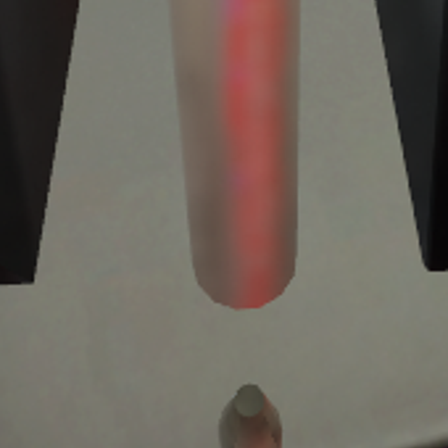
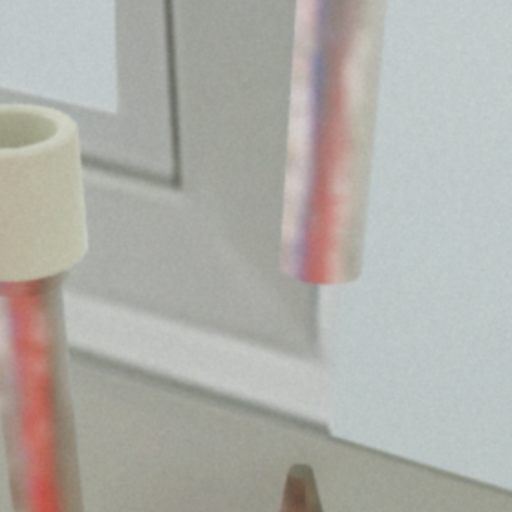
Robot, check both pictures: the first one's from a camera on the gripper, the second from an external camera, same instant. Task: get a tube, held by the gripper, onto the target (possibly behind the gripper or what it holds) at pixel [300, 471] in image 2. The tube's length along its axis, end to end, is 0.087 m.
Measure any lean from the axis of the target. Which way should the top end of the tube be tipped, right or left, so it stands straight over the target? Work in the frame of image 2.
It should be tipped left.
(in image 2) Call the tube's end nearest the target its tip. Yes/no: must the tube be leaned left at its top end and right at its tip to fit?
yes
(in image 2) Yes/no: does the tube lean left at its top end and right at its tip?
no
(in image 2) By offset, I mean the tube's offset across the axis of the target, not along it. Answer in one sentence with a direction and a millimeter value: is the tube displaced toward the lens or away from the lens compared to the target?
It is displaced 4 mm away from the lens.
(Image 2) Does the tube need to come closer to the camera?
Yes.
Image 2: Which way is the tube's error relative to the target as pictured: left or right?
Right
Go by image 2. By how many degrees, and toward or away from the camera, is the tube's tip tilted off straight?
5 degrees, toward the camera.
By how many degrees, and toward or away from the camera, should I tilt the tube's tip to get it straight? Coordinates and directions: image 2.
5 degrees, away from the camera.
